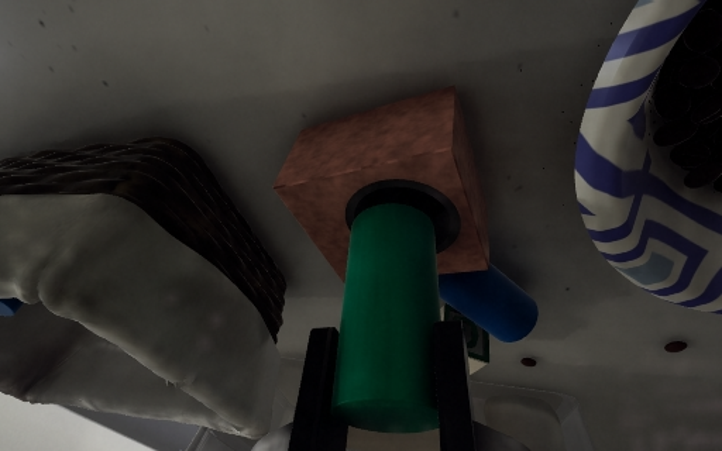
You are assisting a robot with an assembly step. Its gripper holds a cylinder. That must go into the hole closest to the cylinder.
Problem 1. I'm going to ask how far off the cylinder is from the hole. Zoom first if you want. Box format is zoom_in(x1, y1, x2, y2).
zoom_in(190, 91, 550, 451)
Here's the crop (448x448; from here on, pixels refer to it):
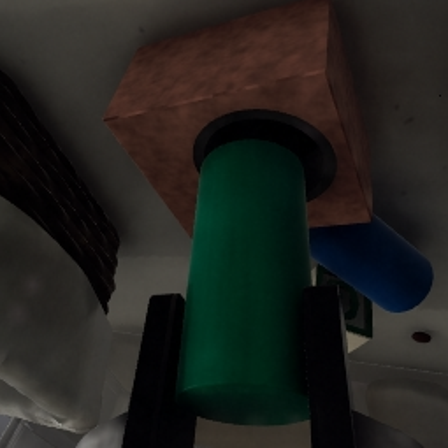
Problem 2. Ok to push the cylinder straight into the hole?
No. Tilt the cylinder's rear end 7 degrees left, pivoting on its leading end. Move the cylinder 2.6 mm right. Then slide it straight in.
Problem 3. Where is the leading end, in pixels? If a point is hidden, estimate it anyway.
[251, 174]
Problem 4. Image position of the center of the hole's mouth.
[262, 164]
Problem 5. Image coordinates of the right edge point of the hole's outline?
[323, 174]
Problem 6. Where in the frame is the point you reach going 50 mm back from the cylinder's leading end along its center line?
[247, 355]
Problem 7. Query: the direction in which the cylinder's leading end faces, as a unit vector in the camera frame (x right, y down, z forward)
[0.07, -0.75, 0.66]
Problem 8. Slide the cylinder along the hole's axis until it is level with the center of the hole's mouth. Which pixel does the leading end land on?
[253, 163]
